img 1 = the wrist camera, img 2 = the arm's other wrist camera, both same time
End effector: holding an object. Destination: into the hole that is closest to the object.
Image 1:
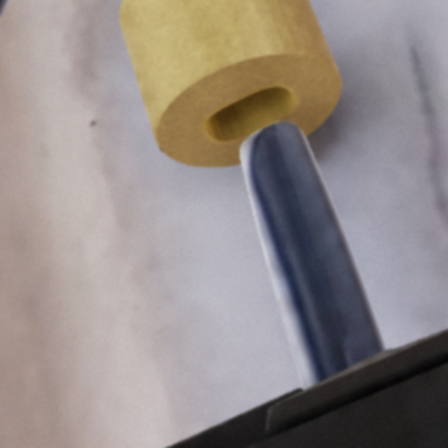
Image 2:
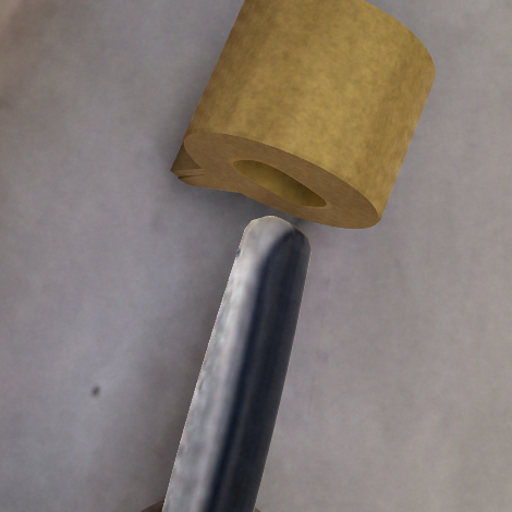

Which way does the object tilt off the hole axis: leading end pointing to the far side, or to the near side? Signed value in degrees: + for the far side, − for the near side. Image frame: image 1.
+11

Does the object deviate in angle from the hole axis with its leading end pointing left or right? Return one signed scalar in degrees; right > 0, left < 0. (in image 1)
+1

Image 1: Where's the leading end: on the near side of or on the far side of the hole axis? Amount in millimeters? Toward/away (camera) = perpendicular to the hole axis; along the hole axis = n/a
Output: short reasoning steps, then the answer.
Image 1: leading end at (268, 132), hole at (250, 114)
Image 2: leading end at (283, 223), hole at (280, 184)
Let g be the gap along the axis, d the offset away from image 1's camera, and s the offset to the right in image 1
s ≈ 2.0 mm
In image 1 it looks 4.2 mm out along the axis: 0.86 g + 0.51 d = 4.2
In image 2 it looks 3.1 mm across the axis (right is positive): -0.71 d + 0.7 s = 3.1
Solving: g = 6.3 mm, d = -2.4 mm
=> Near side, 2.4 mm

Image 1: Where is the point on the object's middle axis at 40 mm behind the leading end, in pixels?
(327, 313)

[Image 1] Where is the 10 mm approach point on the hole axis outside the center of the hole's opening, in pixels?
(266, 158)

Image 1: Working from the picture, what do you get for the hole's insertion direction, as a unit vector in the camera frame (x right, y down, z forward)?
[-0.31, -0.85, 0.43]

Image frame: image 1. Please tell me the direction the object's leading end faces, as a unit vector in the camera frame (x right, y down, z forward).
[-0.25, -0.76, 0.59]

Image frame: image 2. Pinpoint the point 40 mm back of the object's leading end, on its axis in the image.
(222, 453)

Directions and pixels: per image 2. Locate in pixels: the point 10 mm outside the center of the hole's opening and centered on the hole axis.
(258, 235)

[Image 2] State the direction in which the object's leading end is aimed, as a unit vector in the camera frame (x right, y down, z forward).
[0.24, -0.91, 0.33]

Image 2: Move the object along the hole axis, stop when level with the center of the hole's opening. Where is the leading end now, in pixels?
(296, 190)

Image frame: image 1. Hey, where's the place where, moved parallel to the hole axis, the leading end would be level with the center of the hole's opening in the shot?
(258, 105)
